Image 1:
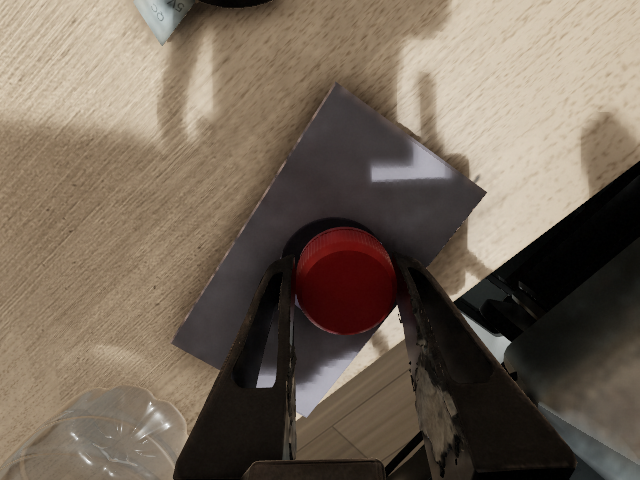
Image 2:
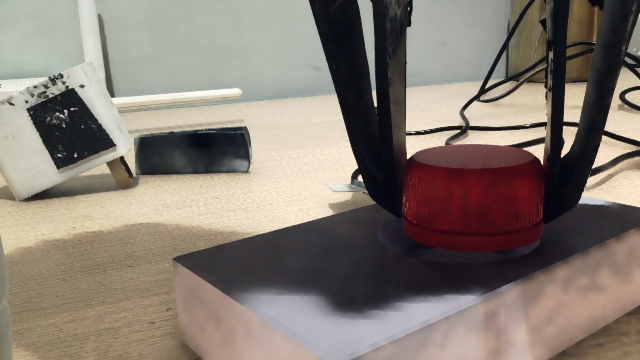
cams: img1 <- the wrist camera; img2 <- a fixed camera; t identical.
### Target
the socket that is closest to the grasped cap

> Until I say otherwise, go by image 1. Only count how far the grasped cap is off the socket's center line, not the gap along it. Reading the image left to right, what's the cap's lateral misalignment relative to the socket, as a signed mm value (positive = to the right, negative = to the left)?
+3.3 mm
